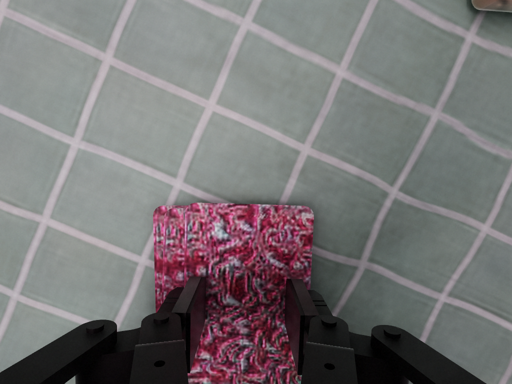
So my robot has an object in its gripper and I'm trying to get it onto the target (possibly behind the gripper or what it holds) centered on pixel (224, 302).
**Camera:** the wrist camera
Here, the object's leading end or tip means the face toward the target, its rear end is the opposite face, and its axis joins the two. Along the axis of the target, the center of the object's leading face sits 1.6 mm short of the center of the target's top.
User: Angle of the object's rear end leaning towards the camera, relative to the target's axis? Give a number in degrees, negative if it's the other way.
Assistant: 0.8
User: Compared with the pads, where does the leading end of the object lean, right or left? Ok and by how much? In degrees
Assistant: Can't tell exactly from this view: somewhere between 8.0° left and 41.0° right. I'd look again from closer, or from another side.
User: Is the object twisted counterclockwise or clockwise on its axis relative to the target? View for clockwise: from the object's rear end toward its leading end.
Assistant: counterclockwise
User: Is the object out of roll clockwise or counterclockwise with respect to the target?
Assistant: counterclockwise
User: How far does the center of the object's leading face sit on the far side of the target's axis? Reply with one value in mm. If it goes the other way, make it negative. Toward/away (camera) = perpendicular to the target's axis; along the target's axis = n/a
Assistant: -3.3
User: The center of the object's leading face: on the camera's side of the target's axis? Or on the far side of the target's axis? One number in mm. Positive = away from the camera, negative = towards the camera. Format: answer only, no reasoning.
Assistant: -3.3
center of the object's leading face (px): [224, 297]
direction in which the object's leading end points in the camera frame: [-0.05, -0.11, 0.99]
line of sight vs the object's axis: 23.6°
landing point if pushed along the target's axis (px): [224, 296]
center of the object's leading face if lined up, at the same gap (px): [224, 304]
